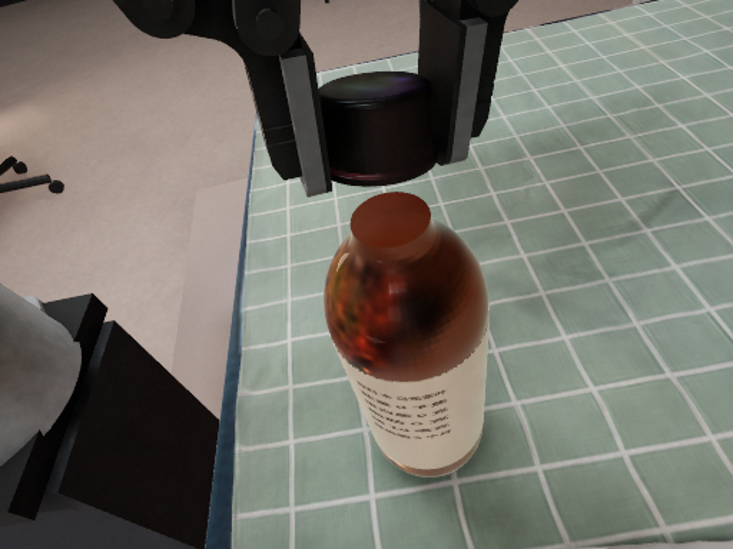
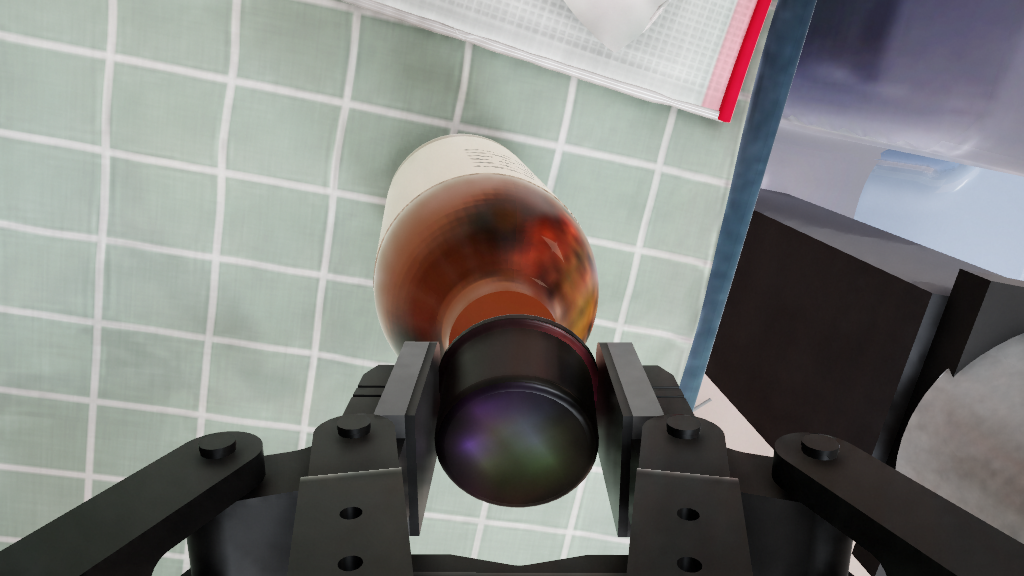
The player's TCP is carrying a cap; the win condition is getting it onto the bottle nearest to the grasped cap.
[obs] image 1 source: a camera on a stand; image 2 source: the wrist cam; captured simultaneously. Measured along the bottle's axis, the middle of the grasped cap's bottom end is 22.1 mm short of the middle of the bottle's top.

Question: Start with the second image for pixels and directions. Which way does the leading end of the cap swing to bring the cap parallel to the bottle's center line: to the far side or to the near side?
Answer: far side

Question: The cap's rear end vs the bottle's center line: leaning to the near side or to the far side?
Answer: far side

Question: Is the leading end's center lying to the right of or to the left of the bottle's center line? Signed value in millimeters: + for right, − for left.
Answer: 0.3

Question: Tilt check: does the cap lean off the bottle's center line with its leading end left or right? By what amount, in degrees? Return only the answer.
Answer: right, 10.9°

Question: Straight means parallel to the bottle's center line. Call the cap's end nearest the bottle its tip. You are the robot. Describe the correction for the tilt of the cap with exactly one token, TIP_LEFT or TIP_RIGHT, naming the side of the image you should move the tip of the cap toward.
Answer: TIP_LEFT
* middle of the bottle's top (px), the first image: (389, 218)
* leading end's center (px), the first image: (378, 161)
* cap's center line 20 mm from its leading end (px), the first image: (372, 87)
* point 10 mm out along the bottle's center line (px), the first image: (385, 194)
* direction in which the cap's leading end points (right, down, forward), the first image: [0.09, 0.80, 0.59]
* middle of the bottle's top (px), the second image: (504, 344)
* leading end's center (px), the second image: (518, 383)
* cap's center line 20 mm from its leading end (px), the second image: (516, 446)
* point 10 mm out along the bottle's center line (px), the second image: (509, 360)
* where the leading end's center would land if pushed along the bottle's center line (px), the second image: (506, 344)
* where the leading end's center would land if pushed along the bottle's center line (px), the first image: (388, 218)

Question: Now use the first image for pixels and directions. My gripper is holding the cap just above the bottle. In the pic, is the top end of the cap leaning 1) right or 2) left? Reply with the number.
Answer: 1
